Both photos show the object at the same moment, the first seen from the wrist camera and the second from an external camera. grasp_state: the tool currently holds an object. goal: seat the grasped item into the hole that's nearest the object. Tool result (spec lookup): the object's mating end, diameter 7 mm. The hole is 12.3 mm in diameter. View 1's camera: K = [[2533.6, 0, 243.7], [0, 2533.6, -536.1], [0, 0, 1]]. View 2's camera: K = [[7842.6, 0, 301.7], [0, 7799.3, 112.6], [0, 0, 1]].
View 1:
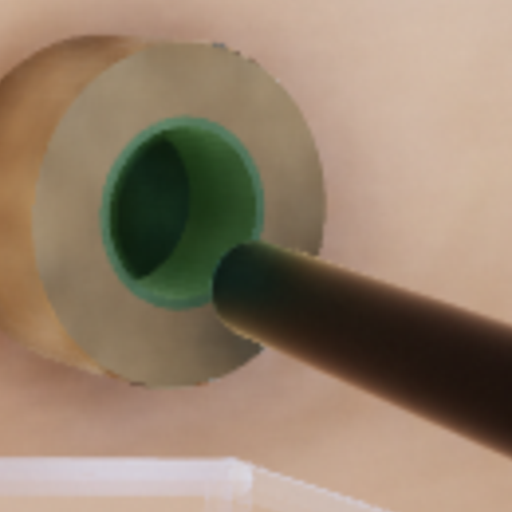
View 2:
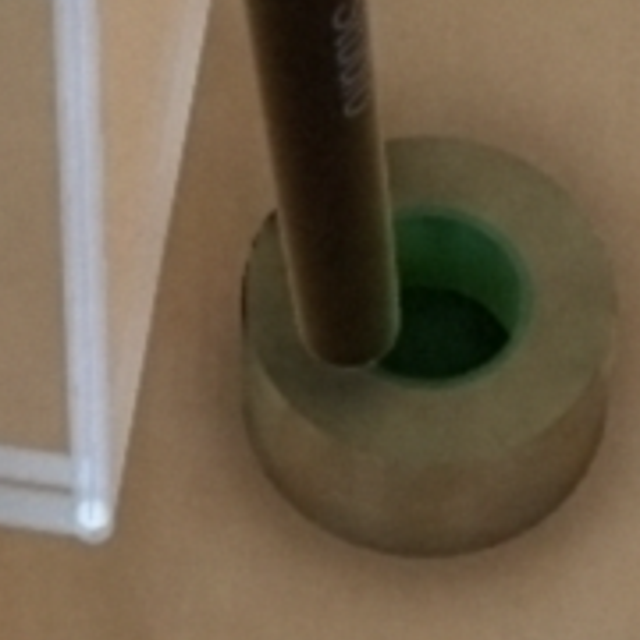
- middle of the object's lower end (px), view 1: [241, 282]
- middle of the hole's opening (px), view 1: [183, 212]
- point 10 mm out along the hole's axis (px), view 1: [250, 224]
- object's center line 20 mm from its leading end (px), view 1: [382, 340]
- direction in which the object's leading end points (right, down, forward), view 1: [-0.47, 0.09, 0.88]
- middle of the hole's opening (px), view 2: [429, 297]
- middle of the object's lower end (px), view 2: [350, 334]
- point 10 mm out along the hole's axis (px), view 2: [433, 229]
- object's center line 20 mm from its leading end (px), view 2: [330, 189]
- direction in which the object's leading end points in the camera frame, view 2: [0.07, 0.49, 0.87]
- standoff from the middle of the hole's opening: 2 mm
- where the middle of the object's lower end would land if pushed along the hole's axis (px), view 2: [350, 346]
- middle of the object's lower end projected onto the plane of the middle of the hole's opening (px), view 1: [230, 280]

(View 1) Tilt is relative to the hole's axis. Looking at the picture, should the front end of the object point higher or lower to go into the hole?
lower

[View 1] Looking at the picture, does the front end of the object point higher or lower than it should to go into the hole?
higher

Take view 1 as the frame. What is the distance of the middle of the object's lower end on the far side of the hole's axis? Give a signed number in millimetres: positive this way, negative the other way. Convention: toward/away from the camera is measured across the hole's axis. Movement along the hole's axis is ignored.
+5

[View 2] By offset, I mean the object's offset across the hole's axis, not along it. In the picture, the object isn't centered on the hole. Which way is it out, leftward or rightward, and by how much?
Leftward, 5 mm

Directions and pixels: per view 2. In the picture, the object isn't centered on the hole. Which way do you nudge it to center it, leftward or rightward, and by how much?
Rightward, 5 mm
